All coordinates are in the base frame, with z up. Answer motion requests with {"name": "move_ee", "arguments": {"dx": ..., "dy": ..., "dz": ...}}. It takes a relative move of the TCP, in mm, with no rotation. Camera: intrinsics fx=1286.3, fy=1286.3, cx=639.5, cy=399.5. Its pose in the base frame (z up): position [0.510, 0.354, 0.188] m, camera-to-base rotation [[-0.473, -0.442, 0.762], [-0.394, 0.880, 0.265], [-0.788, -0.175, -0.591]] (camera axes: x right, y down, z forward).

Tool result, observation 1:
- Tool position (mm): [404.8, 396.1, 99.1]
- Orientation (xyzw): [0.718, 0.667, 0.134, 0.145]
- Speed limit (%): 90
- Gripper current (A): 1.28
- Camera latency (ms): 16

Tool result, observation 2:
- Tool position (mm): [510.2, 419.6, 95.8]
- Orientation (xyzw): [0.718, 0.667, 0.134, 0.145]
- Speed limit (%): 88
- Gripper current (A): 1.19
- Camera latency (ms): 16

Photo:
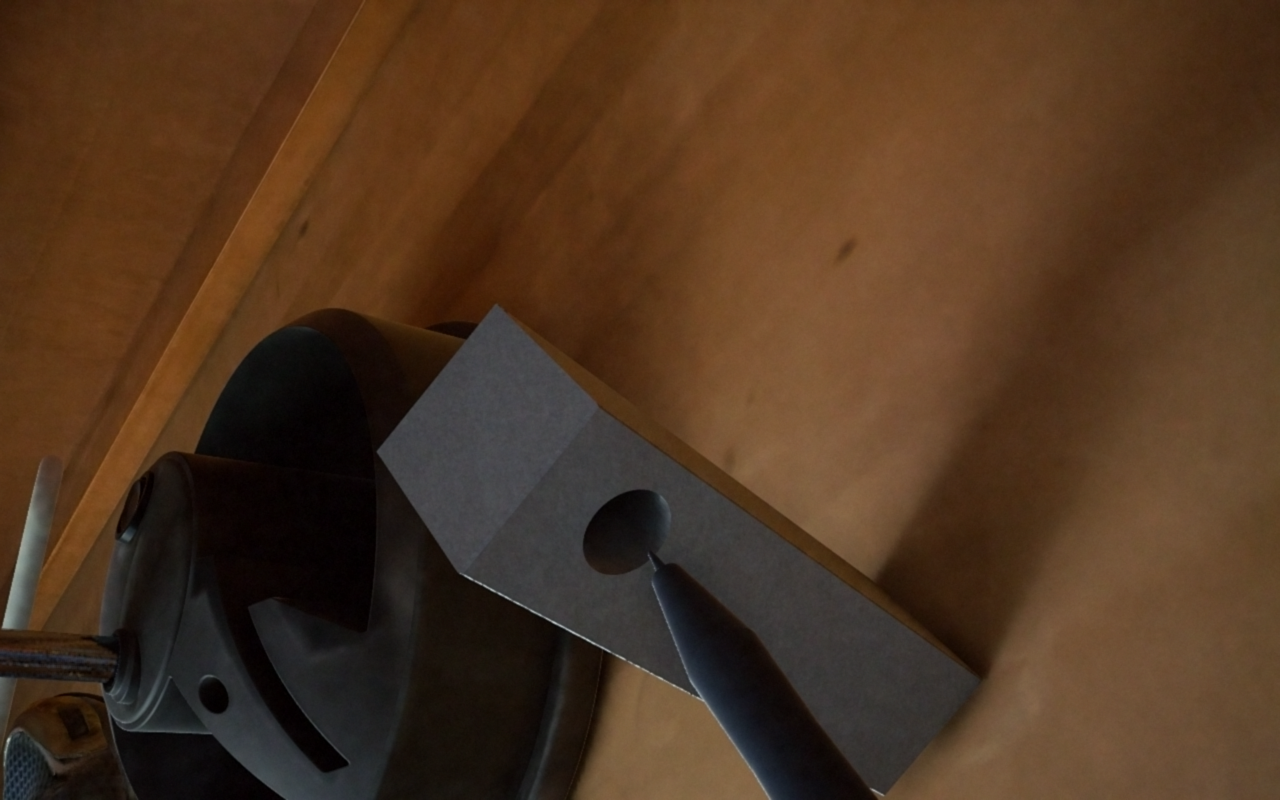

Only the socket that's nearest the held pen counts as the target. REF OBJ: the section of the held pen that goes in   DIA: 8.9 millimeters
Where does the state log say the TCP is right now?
[510.2, 419.6, 95.8]

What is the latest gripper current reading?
1.19 A

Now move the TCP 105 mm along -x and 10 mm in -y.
{"name": "move_ee", "arguments": {"dx": -105.0, "dy": -10.0, "dz": 0.0}}

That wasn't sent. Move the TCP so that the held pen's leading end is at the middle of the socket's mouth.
{"name": "move_ee", "arguments": {"dx": 10.5, "dy": 3.2, "dz": -4.3}}
